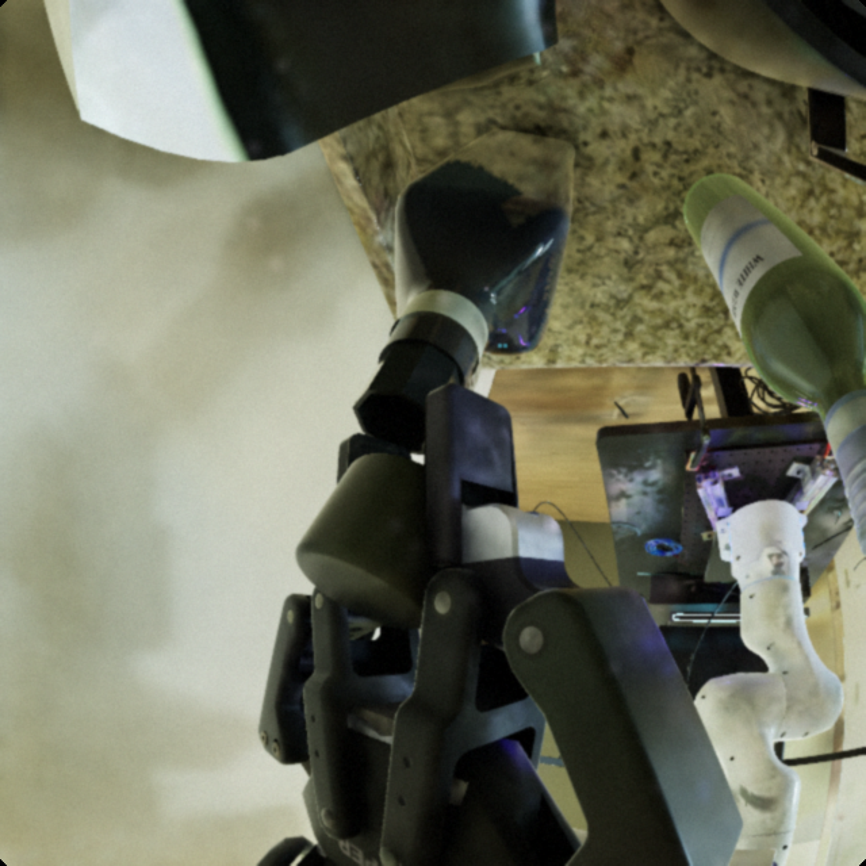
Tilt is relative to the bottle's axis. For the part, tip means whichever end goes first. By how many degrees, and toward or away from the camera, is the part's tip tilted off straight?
3 degrees, away from the camera.
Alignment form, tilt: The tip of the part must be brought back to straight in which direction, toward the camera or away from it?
The tip must be brought back 3° toward the camera.
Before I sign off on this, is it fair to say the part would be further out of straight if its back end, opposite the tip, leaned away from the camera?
No
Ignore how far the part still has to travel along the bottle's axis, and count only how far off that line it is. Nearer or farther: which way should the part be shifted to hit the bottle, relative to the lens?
Farther
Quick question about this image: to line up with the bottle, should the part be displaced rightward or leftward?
It should be displaced leftward.
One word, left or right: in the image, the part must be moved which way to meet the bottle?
left
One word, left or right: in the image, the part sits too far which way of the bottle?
right
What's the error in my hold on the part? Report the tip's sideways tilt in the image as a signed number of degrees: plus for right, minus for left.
5°
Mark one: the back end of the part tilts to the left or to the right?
left
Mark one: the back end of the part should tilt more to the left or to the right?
right
